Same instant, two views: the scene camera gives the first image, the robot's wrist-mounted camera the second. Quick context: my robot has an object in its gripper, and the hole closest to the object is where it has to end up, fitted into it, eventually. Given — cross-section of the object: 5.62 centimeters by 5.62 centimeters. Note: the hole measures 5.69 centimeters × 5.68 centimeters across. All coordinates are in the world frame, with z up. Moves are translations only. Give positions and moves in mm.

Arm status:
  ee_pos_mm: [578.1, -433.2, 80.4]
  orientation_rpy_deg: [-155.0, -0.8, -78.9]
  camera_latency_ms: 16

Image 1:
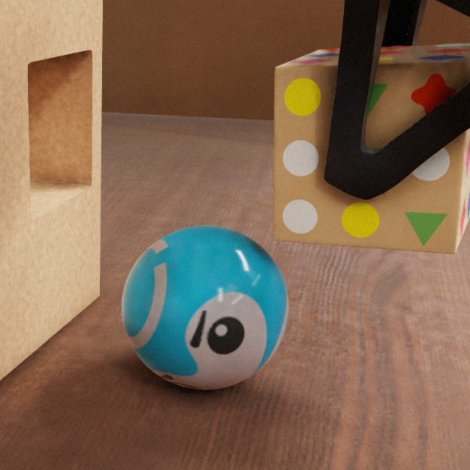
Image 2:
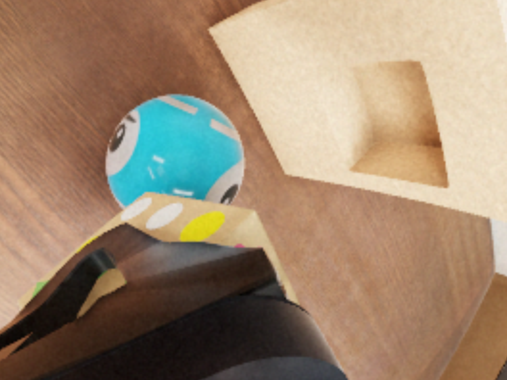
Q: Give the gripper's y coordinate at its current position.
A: -433.2
